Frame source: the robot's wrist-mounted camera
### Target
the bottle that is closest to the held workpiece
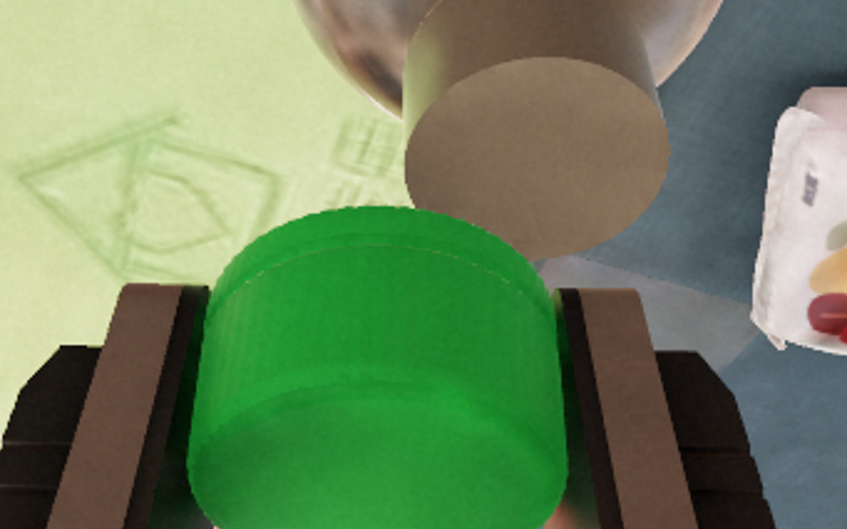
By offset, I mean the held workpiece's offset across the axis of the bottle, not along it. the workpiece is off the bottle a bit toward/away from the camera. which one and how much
away, 2.8 mm
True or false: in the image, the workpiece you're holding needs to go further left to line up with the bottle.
False
